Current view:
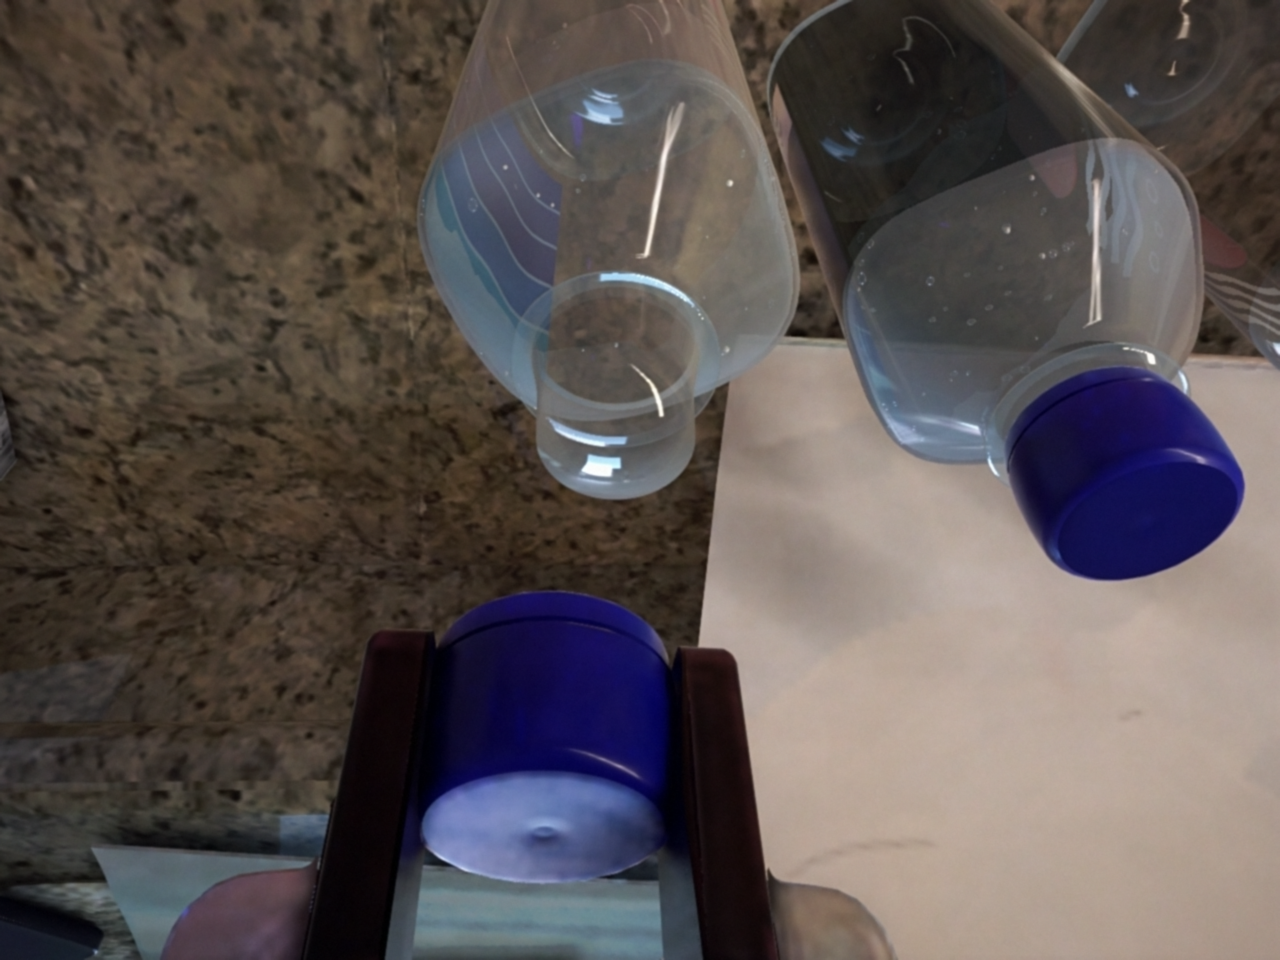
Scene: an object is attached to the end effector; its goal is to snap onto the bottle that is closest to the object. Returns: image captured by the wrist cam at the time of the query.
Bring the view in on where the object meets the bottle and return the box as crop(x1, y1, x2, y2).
crop(280, 190, 1020, 930)
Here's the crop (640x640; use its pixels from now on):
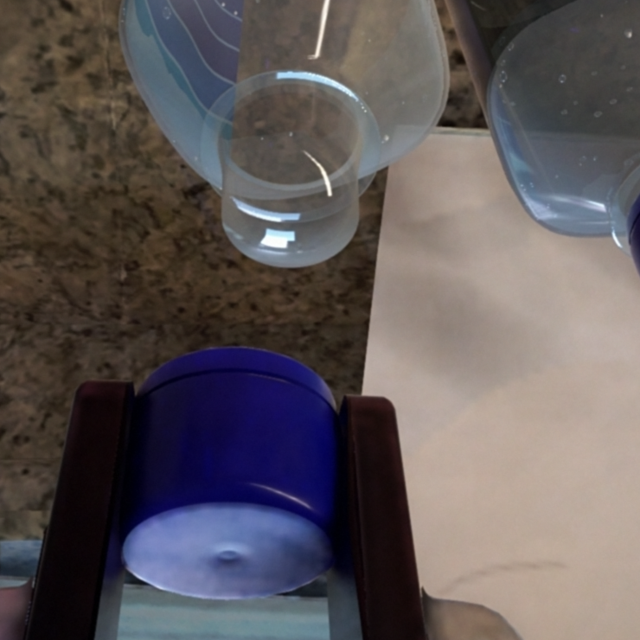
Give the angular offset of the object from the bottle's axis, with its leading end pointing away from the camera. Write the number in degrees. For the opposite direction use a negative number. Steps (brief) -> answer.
If it were straight, the object would be seen about 55° from end-on
It's seen about 54° from end-on
Its back end leans 55 - 54 = 1° closer to the camera, so its leading end points farther from the camera
Answer: +1
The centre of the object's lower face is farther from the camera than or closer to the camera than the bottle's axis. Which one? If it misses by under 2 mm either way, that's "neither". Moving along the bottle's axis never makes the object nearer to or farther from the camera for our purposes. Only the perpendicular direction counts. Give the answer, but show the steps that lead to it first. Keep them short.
Leading end at [235, 408], bottle at [290, 218]
Gap along the axis ≈ 30.8 mm
Pushed straight on, it lands at [244, 259]
Its miss has a component of 42.6 px farther from the camera
Scale that way ≈ 4.4 px/mm
Offset = 42.6 / 4.4 = 9.7 mm
Answer: farther
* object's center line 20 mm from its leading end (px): [229, 541]
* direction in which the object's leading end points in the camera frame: [-0.03, -0.68, 0.73]
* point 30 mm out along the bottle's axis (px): [290, 361]
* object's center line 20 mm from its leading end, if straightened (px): [228, 542]
